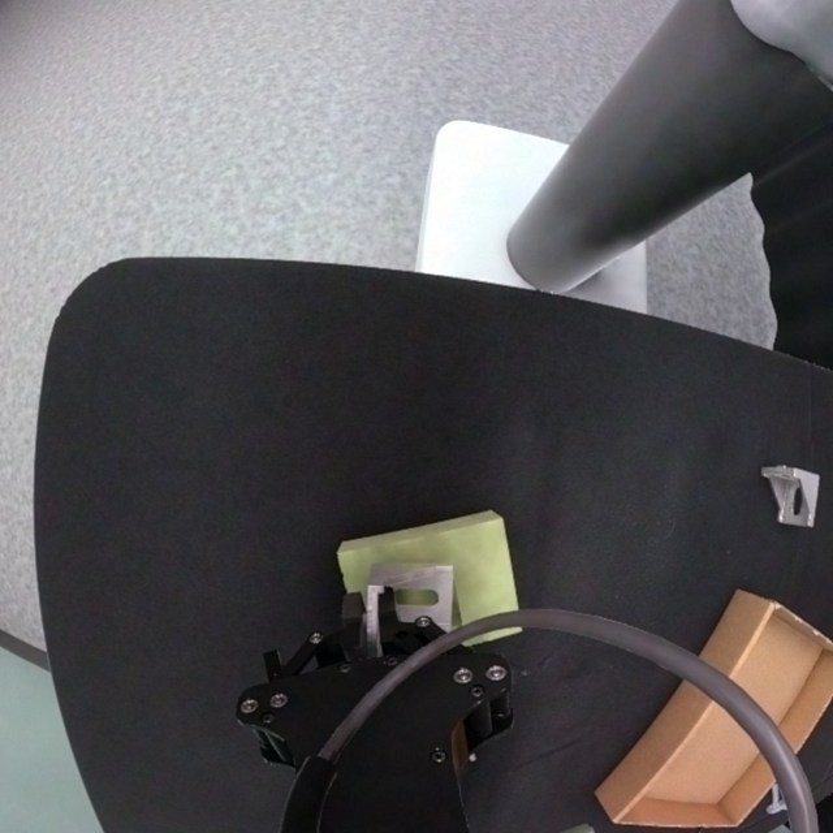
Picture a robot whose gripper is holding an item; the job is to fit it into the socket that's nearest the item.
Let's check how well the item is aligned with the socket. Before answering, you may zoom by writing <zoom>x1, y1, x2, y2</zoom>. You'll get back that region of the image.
<zoom>300, 480, 490, 670</zoom>
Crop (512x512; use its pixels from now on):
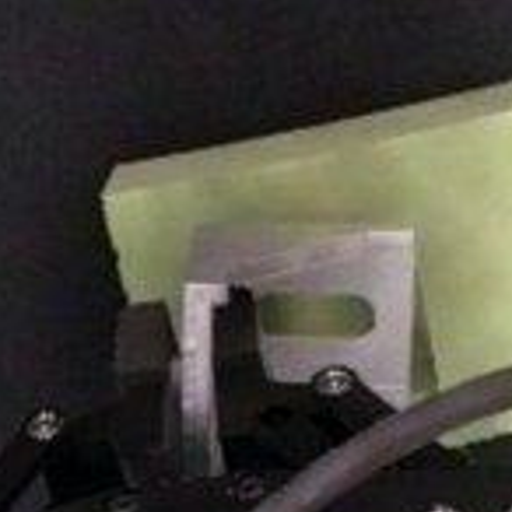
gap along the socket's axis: 9.6 mm
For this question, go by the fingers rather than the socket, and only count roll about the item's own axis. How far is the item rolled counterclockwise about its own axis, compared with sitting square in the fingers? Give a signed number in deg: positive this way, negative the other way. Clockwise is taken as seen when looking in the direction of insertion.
-12
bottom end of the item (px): [299, 307]
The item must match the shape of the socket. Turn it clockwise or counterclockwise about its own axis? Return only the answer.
counterclockwise
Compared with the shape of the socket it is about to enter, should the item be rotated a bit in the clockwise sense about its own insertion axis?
No
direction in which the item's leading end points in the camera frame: [-0.06, 0.08, 1.00]
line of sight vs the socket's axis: 22°
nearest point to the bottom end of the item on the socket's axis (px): [317, 348]
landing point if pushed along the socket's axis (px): [296, 290]
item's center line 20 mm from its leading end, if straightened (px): [304, 347]
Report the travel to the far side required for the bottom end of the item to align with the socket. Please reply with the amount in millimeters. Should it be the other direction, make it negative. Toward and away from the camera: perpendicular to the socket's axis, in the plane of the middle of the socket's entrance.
8.8
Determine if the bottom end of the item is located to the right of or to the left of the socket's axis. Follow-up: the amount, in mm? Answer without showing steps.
left, 2.1 mm
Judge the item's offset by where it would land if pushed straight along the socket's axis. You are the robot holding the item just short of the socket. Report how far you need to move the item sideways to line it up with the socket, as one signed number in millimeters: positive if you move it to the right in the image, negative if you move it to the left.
+2.1 mm
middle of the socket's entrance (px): [314, 330]
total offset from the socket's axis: 9.1 mm
